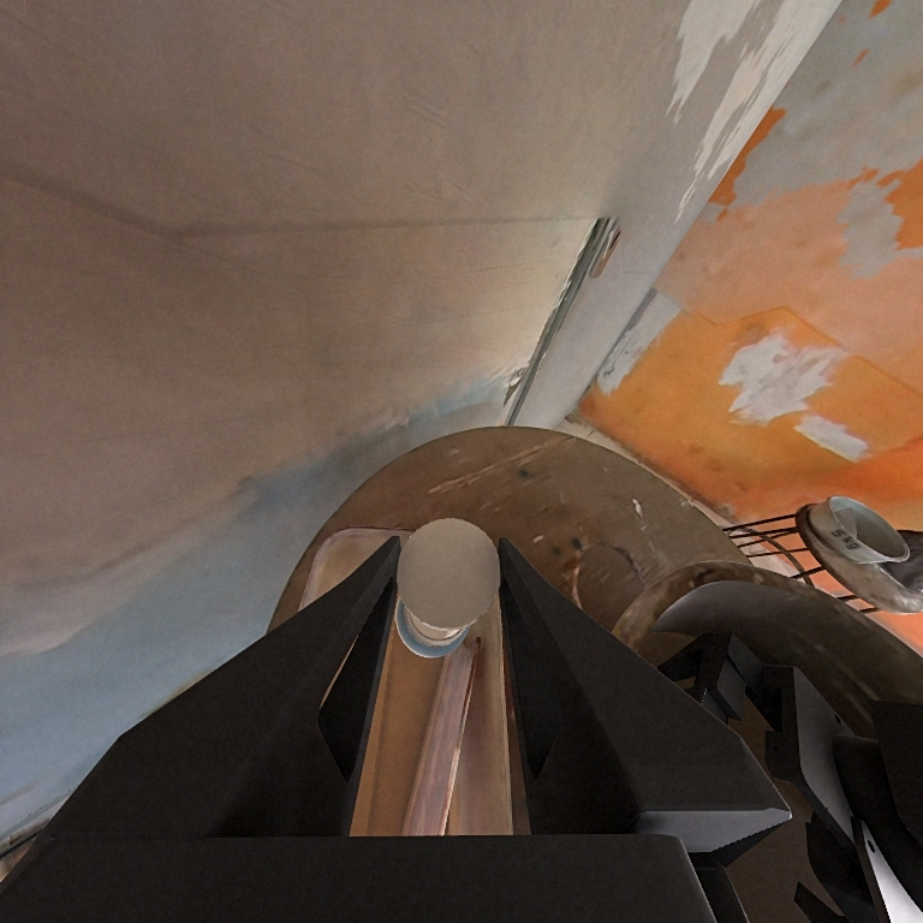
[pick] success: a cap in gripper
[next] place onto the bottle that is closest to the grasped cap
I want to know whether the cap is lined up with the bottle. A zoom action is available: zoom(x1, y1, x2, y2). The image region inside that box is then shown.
zoom(340, 460, 550, 670)
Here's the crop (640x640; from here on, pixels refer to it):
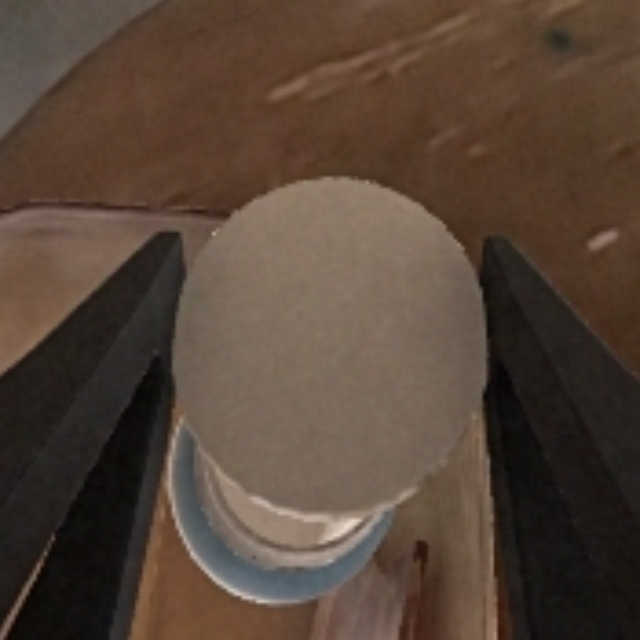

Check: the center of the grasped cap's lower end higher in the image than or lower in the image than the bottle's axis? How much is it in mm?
7 mm higher

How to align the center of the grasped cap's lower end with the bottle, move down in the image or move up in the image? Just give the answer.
down

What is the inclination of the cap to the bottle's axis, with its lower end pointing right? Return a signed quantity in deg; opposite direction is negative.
7

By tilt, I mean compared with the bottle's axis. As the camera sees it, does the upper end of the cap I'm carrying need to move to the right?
Yes
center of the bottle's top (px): (305, 437)
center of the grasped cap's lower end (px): (332, 350)
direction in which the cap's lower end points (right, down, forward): [-0.03, 0.57, 0.82]

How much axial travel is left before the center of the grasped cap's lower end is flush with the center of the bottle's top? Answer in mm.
Hard to tell when looking along the axis: roughly 25 to 42 mm. A look from the side would help.
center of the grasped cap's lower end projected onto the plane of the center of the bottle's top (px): (306, 395)
